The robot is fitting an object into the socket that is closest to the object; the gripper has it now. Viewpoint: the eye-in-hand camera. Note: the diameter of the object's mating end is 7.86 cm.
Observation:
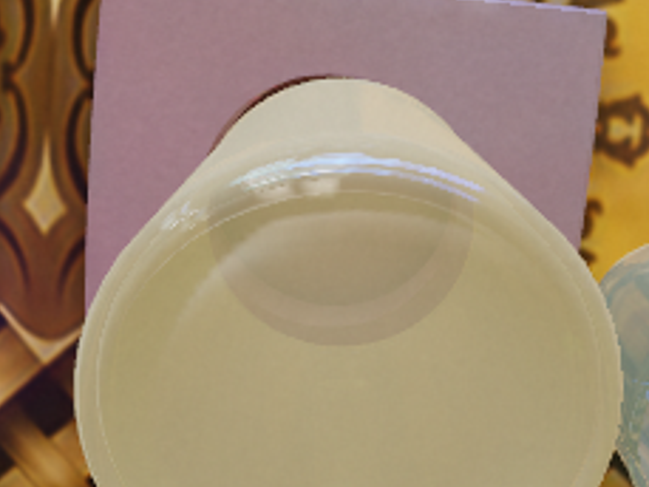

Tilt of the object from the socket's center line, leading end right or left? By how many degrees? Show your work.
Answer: Leading end at (341,220)
50 mm back along its center line: (343,268)
If it were straight, that would be at (324,270)
The difference has a component of 18.1 px right
At about 4.63 px/mm, that's 18.1 / 4.63 = 3.9 mm
Its back end leans asin(3.9 / 50) = 4° that way, so its leading end points left
So: left, 4 degrees
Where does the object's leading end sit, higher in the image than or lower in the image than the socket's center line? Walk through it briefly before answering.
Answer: Leading end at (341,220), socket at (326,204)
Gap along the axis ≈ 28.8 mm
Pushed straight in, it lands at (347,200)
Its miss has a component of 4.3 px up in the image
Scale that way ≈ 3.14 px/mm
Offset = 4.3 / 3.14 = 1.4 mm
So: higher
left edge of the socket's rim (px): (199,202)
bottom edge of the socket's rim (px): (327,327)
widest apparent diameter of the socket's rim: 258 px
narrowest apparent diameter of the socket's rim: 249 px
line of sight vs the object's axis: 12 degrees
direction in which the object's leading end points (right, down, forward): [-0.03, -0.05, 1.00]
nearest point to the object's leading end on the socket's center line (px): (317,225)
